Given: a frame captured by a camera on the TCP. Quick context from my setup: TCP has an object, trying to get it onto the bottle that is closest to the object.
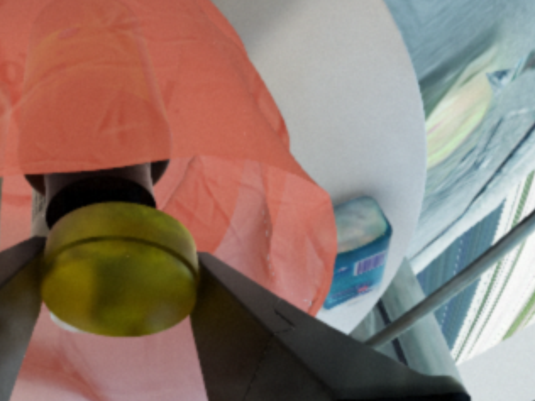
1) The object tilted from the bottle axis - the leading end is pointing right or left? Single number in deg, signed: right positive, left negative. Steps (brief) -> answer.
Leading end at (120, 254)
10 mm back along its center line: (118, 285)
If it were straight, that would be at (125, 286)
The difference has a component of 6.4 px left
At about 4.0 px/mm, that's 6.4 / 4.0 = 1.6 mm
Its rear end leans asin(1.6 / 10) = 9° that way, so its leading end points right
So: 9
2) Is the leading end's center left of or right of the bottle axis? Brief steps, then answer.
Leading end at (120, 254), bottle at (101, 216)
Gap along the axis ≈ 13.3 mm
Pushed straight on, it lands at (115, 216)
Its miss has a component of 14.2 px right
Scale that way ≈ 3.58 px/mm
Offset = 14.2 / 3.58 = 4.0 mm
So: right
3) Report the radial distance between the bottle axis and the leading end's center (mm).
4.0 mm
